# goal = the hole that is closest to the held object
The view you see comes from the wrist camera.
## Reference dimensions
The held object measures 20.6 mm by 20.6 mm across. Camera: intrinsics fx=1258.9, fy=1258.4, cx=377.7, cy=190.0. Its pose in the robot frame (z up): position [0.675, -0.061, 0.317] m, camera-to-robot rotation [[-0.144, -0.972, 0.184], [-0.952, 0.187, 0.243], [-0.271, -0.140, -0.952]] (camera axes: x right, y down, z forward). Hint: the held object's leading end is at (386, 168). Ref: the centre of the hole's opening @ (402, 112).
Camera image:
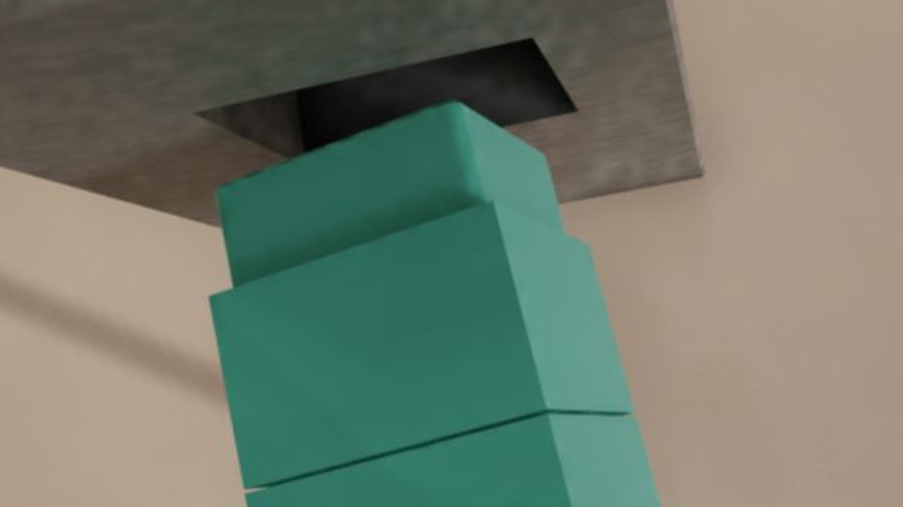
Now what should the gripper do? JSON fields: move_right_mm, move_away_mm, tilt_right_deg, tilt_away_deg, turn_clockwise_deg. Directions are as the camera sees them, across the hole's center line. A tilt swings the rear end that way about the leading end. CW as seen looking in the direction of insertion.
{"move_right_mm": 1.7, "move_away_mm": -0.9, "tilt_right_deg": -4, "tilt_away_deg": 6, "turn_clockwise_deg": 9}
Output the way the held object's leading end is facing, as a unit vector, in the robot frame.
[0.99, 0.10, -0.08]
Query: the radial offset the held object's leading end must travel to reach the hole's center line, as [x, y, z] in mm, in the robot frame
[0.0, -1.9, 0.5]
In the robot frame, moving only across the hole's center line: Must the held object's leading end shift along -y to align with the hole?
yes
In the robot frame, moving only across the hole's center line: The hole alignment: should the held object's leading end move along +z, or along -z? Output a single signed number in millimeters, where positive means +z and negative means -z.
1
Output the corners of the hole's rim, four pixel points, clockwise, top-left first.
(191, 113), (532, 37), (578, 111), (306, 167)
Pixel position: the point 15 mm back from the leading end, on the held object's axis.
(434, 372)
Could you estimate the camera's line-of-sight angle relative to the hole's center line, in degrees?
76
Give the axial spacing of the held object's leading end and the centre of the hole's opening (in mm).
4
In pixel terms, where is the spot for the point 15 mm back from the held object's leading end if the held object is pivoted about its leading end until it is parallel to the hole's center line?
(418, 377)
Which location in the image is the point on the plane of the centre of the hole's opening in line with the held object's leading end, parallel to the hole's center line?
(379, 118)
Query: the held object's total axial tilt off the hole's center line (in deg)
7
